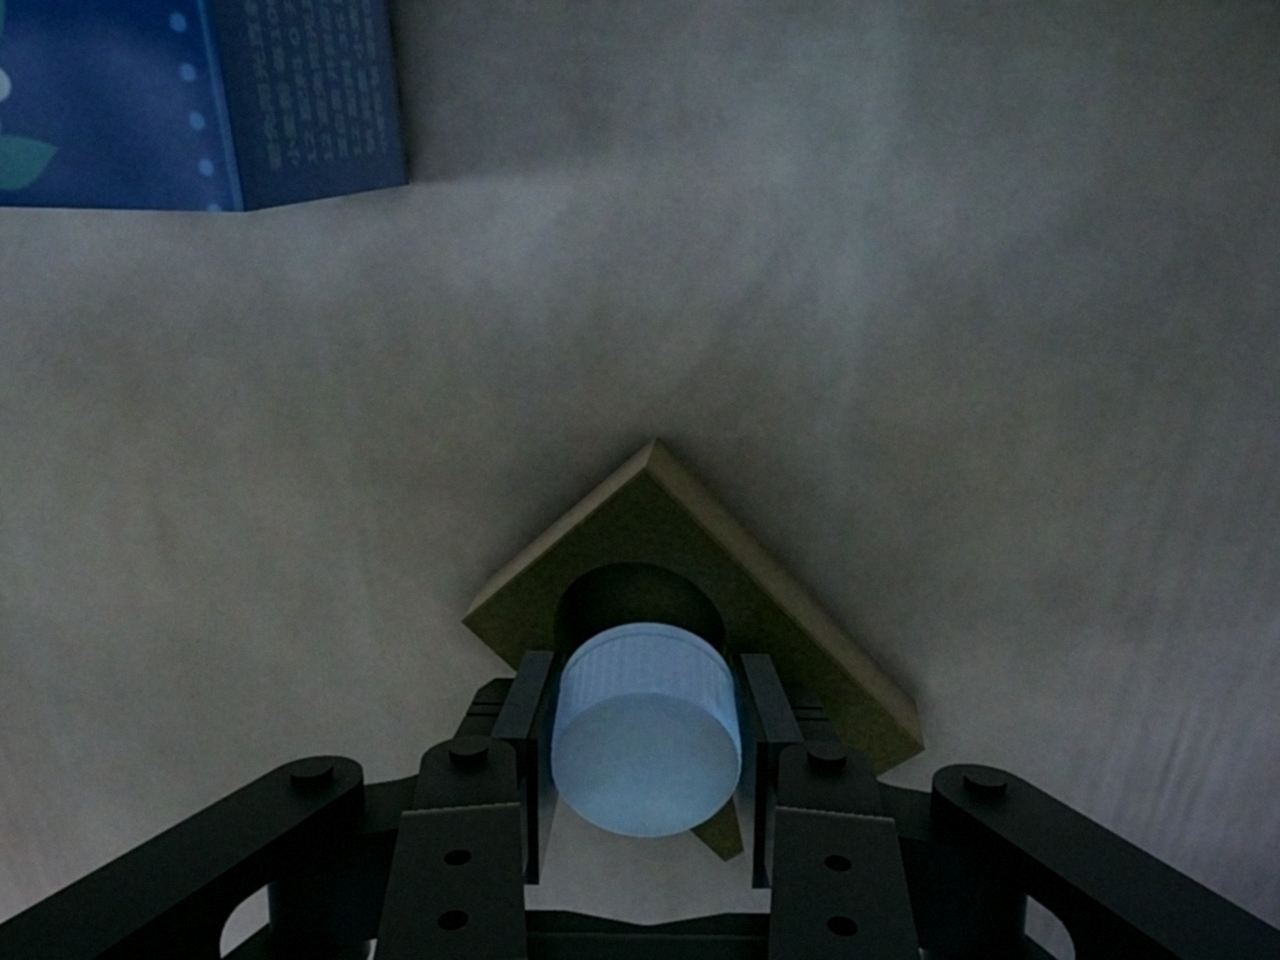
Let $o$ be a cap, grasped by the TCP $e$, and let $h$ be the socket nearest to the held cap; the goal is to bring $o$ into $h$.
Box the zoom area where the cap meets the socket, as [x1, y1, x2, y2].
[500, 480, 830, 810]
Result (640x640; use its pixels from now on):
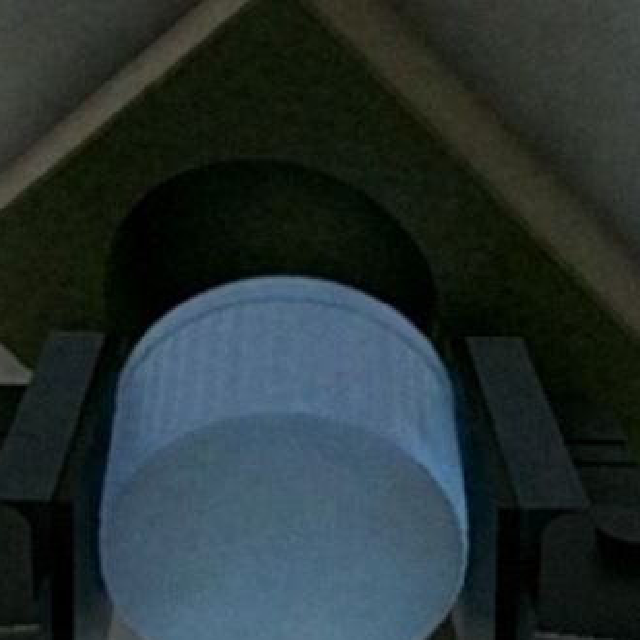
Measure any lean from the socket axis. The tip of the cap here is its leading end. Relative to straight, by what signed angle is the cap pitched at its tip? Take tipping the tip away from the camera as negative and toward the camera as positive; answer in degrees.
-1.8°
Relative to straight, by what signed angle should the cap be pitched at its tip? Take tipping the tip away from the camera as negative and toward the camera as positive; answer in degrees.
+1.8°
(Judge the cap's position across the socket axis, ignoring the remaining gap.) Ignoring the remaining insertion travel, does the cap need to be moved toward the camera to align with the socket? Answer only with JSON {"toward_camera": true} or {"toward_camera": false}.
{"toward_camera": true}
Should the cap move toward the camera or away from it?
toward
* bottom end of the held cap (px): (284, 418)
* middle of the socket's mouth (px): (268, 307)
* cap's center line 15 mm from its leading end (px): (283, 535)
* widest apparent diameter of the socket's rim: 340 px
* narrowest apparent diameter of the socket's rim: 279 px
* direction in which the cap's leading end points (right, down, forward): [0.01, -0.41, 0.91]
